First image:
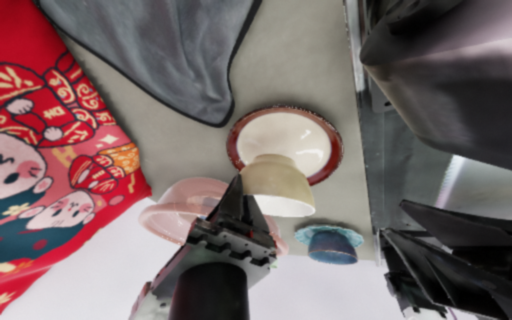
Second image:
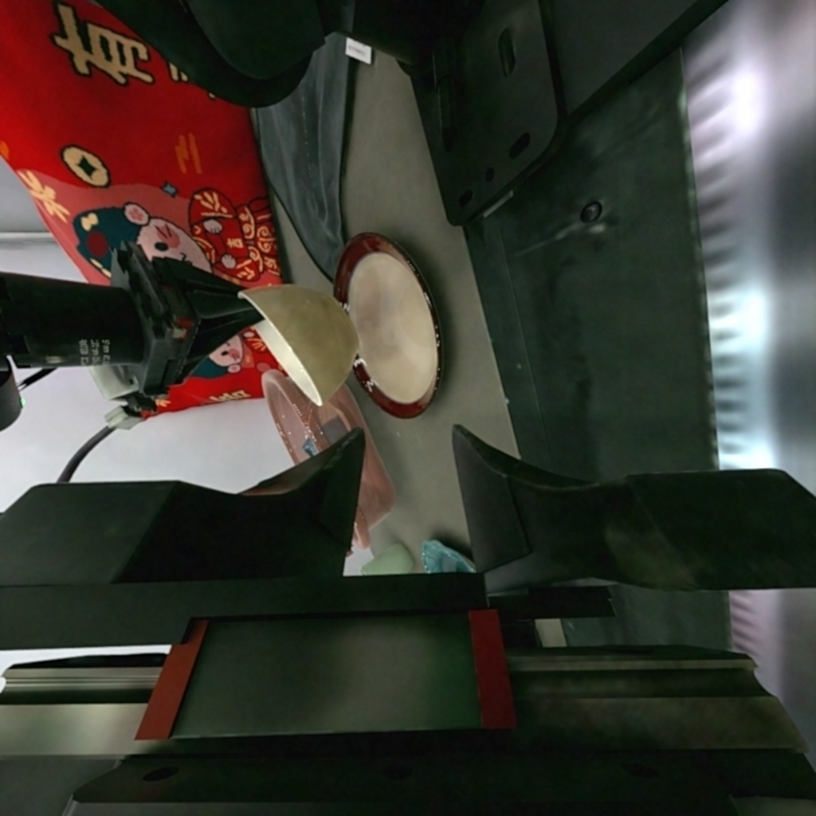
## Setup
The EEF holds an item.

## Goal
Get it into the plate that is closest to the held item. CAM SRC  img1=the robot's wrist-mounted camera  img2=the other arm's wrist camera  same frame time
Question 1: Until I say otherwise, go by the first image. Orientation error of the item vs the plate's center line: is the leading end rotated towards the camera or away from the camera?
towards
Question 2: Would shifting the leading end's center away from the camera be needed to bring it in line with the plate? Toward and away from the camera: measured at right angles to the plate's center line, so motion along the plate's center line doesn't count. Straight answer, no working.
yes
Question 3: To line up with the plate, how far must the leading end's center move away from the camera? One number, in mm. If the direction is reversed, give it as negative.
23.0
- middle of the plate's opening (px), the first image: (280, 158)
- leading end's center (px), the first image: (273, 165)
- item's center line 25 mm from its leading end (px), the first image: (272, 180)
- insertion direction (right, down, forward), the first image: [0.18, -0.72, 0.67]
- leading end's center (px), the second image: (338, 323)
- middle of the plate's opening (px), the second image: (376, 339)
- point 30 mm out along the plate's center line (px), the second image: (353, 345)
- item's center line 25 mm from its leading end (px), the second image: (318, 335)
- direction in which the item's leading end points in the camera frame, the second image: [0.72, -0.59, 0.38]
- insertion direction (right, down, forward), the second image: [0.77, -0.37, 0.52]
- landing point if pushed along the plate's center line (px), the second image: (369, 317)
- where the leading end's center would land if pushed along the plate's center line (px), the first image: (276, 148)
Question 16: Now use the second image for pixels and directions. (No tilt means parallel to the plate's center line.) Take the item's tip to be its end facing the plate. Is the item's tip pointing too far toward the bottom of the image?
No
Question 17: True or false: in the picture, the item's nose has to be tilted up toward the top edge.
False
